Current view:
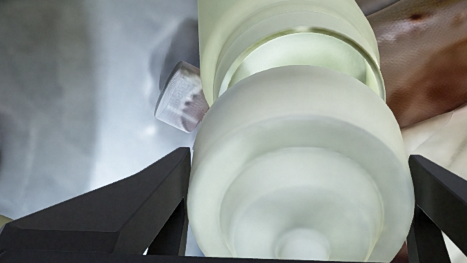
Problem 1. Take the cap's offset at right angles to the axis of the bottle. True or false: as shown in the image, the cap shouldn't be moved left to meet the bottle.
True
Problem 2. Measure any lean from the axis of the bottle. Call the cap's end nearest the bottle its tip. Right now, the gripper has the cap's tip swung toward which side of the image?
Right
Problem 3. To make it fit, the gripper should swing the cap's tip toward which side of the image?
Left
